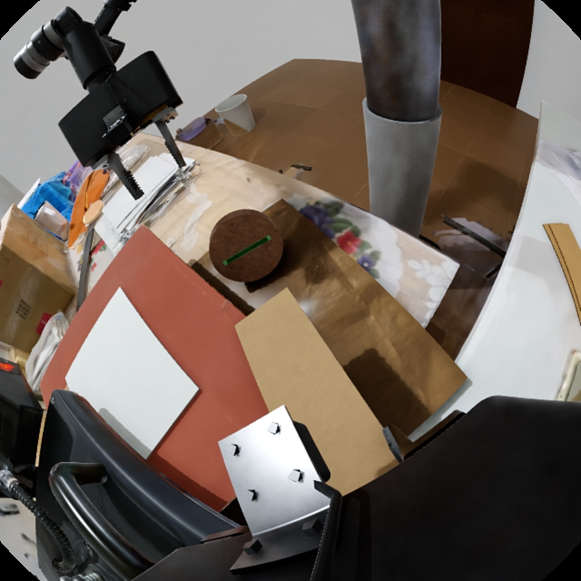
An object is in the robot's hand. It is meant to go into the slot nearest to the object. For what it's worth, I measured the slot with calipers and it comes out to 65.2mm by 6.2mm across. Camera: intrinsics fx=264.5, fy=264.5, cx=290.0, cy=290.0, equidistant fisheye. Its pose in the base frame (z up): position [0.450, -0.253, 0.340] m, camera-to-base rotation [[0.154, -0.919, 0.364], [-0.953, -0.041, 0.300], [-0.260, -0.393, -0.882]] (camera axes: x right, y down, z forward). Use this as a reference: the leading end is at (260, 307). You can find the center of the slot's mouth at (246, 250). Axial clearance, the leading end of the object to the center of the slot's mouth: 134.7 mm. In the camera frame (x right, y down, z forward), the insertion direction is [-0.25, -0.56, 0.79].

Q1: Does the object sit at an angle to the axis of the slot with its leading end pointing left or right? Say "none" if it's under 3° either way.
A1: left
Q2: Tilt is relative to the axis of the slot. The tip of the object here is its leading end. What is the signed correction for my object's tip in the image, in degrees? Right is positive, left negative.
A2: 8°
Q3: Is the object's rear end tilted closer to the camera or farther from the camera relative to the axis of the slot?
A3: farther
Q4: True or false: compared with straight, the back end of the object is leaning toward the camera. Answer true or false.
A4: false
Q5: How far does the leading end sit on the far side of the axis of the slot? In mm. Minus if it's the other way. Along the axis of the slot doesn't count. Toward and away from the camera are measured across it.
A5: -5.7
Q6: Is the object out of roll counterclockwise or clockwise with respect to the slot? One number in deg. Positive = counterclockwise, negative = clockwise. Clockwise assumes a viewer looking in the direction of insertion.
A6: 5
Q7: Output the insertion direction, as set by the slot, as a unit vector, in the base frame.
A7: [0.76, 0.50, -0.41]
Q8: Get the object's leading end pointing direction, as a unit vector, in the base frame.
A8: [0.73, 0.62, -0.29]
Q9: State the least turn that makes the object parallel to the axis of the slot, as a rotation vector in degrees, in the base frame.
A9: [-6, 5, -6]
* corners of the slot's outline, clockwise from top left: (225, 260), (266, 236), (268, 240), (227, 263)
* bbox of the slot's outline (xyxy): [225, 236, 268, 263]
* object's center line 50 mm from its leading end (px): (281, 346)
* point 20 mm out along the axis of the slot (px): (248, 257)
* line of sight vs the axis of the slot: 26°
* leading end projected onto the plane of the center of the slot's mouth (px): (245, 247)
